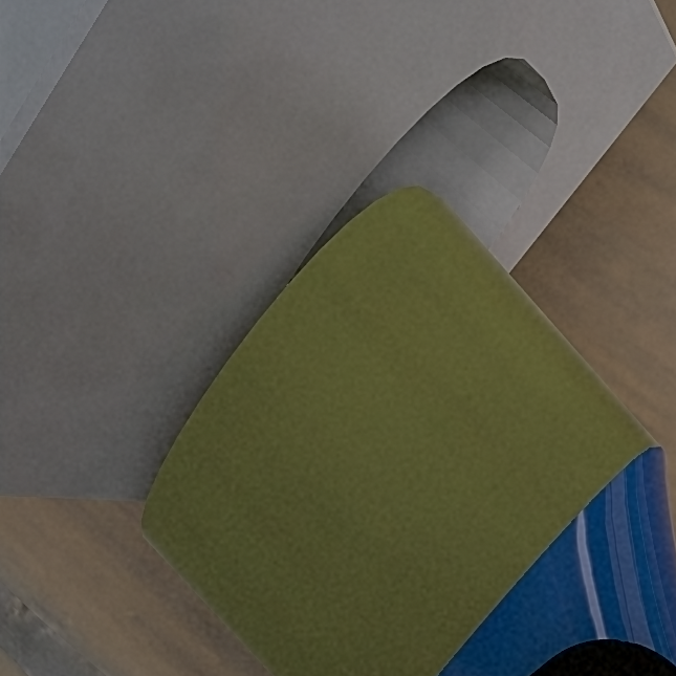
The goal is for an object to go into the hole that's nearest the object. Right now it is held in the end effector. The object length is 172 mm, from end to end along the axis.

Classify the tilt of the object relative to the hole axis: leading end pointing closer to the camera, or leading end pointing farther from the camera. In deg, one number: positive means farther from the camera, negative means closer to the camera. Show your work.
Leading end at (306, 380)
30 mm back along its center line: (473, 552)
If it were straight, that would be at (461, 559)
The difference has a component of 5.1 px farther from the camera
At about 3.24 px/mm, that's 5.1 / 3.24 = 1.6 mm
Its rear end leans asin(1.6 / 30) = 3° that way, so its leading end points closer to the camera
Answer: -3
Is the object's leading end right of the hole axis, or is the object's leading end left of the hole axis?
left
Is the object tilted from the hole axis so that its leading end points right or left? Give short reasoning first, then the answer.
Leading end at (306, 380)
30 mm back along its center line: (473, 552)
If it were straight, that would be at (461, 559)
The difference has a component of 12.1 px right
At about 9.44 px/mm, that's 12.1 / 9.44 = 1.3 mm
Its rear end leans asin(1.3 / 30) = 2° that way, so its leading end points left
Answer: left
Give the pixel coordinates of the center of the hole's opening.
(402, 259)
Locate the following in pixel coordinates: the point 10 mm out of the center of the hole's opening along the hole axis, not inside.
(451, 306)
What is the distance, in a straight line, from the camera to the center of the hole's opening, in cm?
10.4 cm
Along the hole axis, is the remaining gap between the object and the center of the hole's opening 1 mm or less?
no
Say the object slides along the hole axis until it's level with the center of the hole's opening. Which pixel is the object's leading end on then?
(285, 356)
